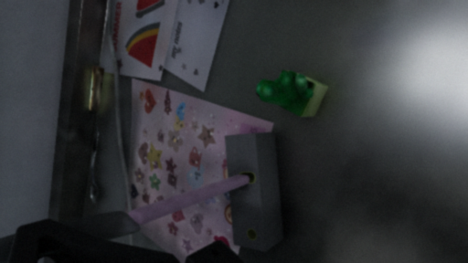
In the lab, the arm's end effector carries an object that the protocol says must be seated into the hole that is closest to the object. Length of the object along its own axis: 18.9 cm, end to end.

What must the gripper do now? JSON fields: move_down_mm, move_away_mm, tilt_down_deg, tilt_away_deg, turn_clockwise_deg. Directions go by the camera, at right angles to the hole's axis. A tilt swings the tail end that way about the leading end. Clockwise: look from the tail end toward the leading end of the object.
{"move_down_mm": -0.1, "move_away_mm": -1.9, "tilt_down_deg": -2, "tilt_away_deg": -2, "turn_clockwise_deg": 0}
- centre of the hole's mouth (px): (247, 177)
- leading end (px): (244, 178)
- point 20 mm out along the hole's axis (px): (233, 181)
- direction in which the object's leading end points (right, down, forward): [0.63, -0.09, 0.77]
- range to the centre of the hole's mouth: 26.1 cm
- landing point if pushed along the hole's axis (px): (245, 178)
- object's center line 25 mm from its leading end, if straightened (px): (226, 184)
